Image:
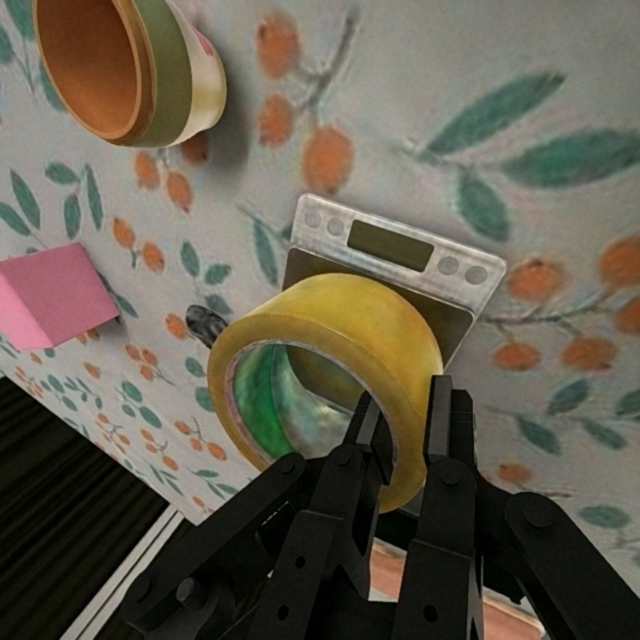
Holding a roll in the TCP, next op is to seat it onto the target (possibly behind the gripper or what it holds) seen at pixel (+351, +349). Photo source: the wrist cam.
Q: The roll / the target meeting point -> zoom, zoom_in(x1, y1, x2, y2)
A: zoom_in(220, 230, 550, 560)
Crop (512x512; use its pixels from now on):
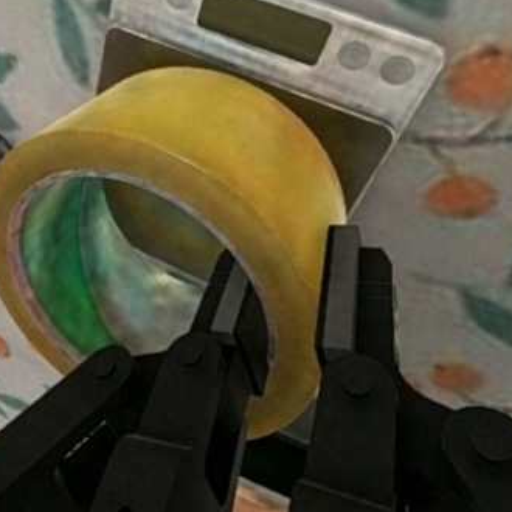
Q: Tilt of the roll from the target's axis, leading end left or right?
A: right
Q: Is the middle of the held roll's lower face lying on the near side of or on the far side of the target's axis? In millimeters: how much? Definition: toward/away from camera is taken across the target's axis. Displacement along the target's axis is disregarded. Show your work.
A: Leading end at (194, 203), target at (203, 185)
Gap along the axis ≈ 11.3 mm
Pushed straight on, it lands at (203, 186)
Its miss has a component of 1.0 px to the far side
Scale that way ≈ 2.06 px/mm
Offset = 1.0 / 2.06 = 0.5 mm
Answer: far side, 0.5 mm
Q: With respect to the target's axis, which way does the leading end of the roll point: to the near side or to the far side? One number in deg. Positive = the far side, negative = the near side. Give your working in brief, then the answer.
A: If it were straight, the roll would be seen about 41° from end-on
It's seen about 39° from end-on
Its rear end leans 41 - 39 = 2° to the near side, so its leading end points to the far side
Answer: 2
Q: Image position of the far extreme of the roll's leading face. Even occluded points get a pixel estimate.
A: (149, 286)
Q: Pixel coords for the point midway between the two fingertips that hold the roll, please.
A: (305, 268)
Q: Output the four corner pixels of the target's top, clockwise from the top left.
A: (105, 19), (404, 130), (283, 320), (74, 220)
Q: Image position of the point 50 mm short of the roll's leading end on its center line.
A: (129, 297)
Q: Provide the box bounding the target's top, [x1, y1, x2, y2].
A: [74, 19, 404, 320]
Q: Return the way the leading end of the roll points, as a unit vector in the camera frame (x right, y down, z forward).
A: [0.42, -0.40, 0.81]
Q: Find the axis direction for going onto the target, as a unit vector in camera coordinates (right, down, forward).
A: [0.38, -0.47, 0.80]
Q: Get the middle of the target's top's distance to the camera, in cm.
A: 17.7 cm
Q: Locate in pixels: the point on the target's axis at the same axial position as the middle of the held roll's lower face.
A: (194, 202)
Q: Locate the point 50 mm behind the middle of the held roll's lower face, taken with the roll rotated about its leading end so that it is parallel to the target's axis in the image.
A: (137, 308)
